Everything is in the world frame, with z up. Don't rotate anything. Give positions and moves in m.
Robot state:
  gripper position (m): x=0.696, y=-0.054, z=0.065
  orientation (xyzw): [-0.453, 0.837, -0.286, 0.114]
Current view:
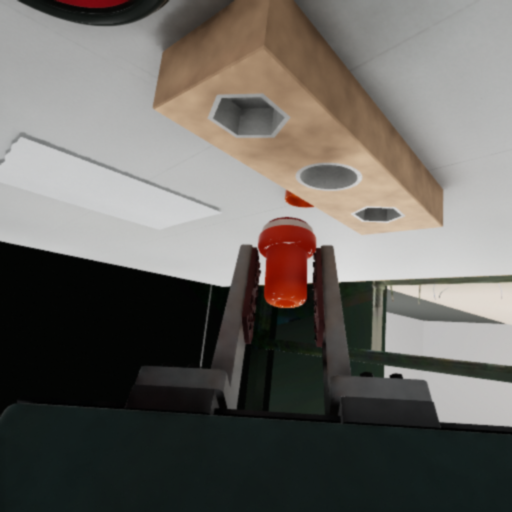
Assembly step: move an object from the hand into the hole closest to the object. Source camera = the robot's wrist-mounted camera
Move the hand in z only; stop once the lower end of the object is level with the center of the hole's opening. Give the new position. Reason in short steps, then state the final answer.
Now at x=0.696, y=-0.054, z=0.065
Move by x=0.000, y=0.000, z=-0.027
x: 0.696 + 0.000 = 0.696
y: -0.054 + 0.000 = -0.054
z: 0.065 - 0.027 = 0.038
Answer: x=0.696, y=-0.054, z=0.038
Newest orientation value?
[-0.453, 0.837, -0.286, 0.114]
